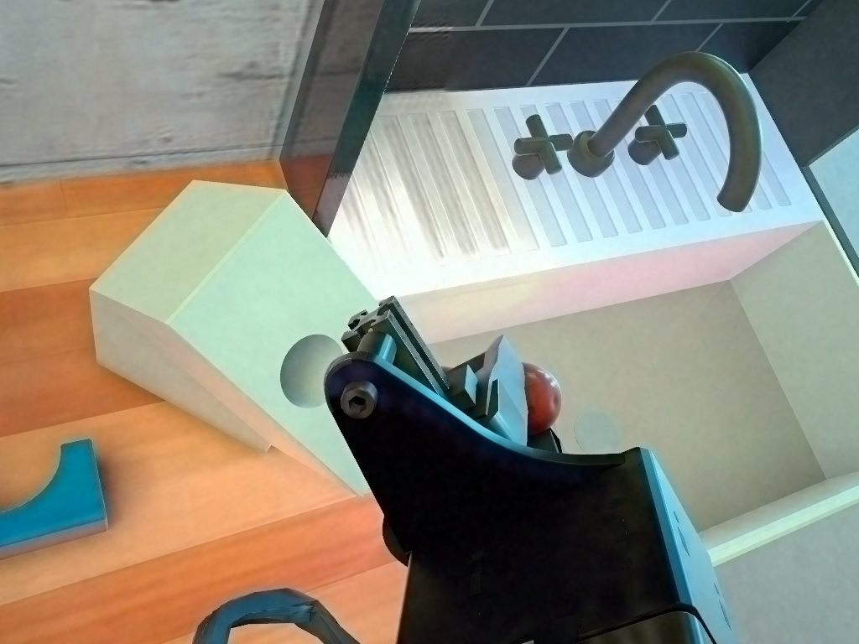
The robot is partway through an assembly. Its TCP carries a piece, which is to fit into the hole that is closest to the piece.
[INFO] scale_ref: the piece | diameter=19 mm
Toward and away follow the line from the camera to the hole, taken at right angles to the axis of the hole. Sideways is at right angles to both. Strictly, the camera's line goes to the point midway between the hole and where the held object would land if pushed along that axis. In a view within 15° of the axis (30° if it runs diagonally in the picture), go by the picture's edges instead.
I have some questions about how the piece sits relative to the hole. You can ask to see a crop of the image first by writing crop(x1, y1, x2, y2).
crop(230, 310, 390, 470)
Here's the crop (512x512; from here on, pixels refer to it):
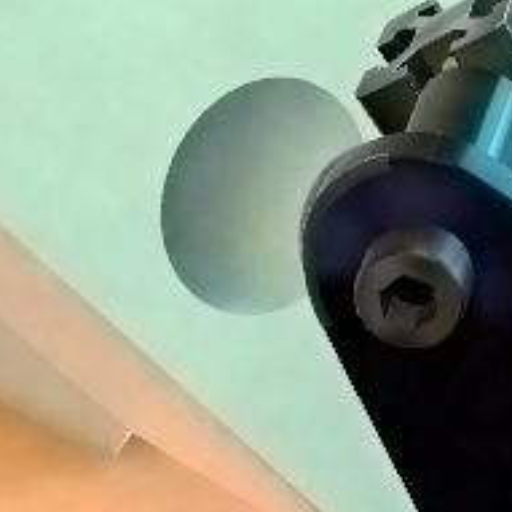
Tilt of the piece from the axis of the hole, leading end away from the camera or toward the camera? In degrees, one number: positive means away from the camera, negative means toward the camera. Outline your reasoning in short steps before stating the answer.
If it were straight, the piece would be seen about 38° from end-on
It's seen about 46° from end-on
Its back end leans 46 - 38 = 8° away from the camera, so its leading end points toward the camera
=> -8
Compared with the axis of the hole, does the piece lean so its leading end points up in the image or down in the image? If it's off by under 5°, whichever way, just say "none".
down
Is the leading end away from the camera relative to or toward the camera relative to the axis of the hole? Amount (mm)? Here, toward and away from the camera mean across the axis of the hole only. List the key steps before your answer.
Leading end at [352, 231], hole at [267, 196]
Gap along the axis ≈ 11.3 mm
Pushed straight in, it lands at [287, 203]
Its miss has a component of 20.6 px away from the camera
Scale that way ≈ 8.4 px/mm
Offset = 20.6 / 8.4 = 2.5 mm
=> away, 2.5 mm
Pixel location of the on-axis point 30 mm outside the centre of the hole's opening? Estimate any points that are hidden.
[452, 275]
